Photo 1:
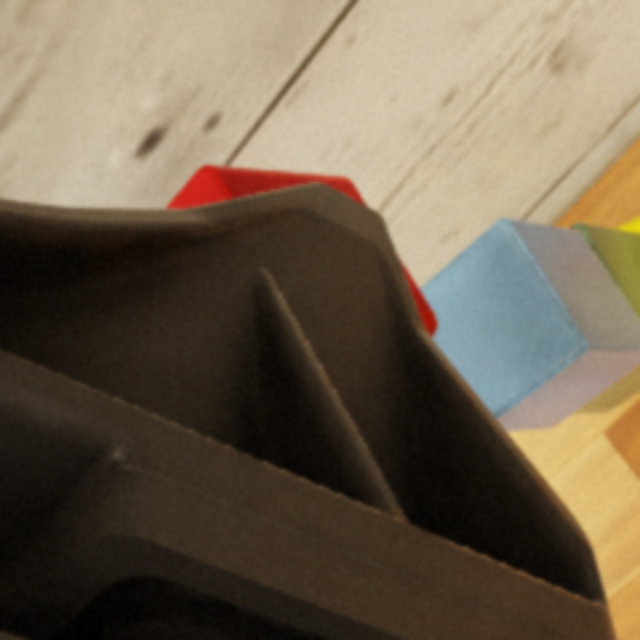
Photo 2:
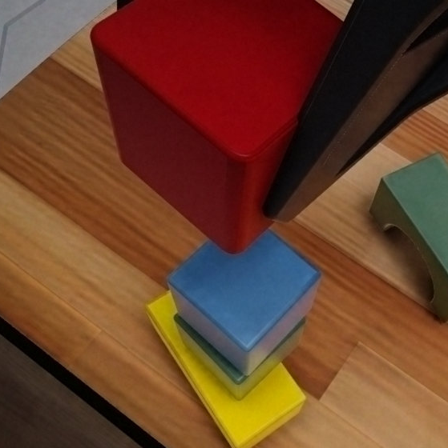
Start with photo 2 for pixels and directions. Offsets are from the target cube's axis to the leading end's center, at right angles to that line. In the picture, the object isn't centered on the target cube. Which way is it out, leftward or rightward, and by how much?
Leftward, 2.5 mm

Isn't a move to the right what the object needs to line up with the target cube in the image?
Yes

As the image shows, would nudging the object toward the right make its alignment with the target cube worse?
No

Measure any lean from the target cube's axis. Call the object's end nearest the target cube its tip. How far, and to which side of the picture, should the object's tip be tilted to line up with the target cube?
3.7° to the right

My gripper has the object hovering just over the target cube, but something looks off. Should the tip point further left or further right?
Further right.

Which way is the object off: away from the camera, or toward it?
away

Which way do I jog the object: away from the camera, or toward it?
toward
